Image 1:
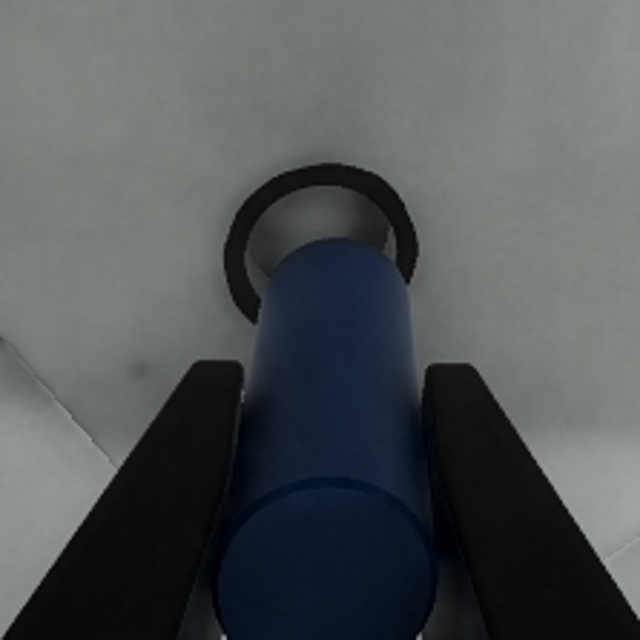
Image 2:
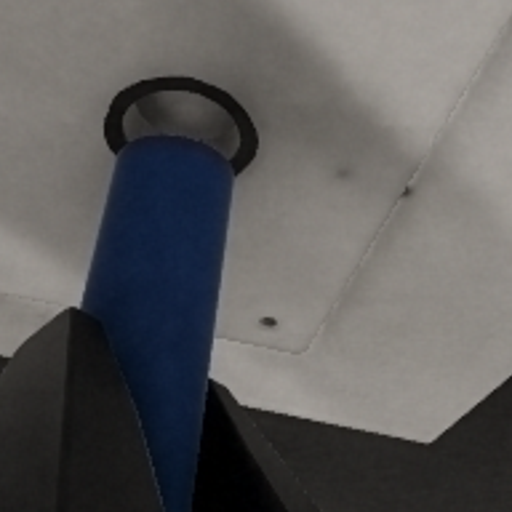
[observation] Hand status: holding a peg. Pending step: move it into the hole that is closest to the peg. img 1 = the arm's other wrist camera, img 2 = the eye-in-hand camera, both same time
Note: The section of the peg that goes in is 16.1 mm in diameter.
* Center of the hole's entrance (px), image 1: (321, 255)
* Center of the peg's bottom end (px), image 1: (335, 307)
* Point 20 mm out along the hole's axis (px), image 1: (332, 341)
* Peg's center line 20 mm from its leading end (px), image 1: (333, 392)
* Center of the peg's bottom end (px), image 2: (174, 170)
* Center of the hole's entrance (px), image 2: (180, 136)
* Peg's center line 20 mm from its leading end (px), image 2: (149, 305)
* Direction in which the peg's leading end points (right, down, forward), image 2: [0.16, -0.85, 0.50]
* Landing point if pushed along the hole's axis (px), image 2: (184, 125)
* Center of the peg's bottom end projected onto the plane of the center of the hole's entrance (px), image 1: (331, 272)
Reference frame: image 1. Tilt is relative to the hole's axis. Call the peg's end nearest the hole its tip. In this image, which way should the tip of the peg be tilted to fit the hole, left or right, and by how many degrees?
Left, 3.8 degrees
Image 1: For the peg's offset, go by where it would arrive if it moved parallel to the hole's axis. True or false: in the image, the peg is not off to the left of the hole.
True
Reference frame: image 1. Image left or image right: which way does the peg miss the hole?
Image right
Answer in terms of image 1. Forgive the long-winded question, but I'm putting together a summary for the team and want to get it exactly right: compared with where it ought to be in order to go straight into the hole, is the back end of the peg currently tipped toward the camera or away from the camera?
Toward
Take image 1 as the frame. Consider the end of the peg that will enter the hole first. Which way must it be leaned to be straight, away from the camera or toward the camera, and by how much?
Toward the camera, 4.7°
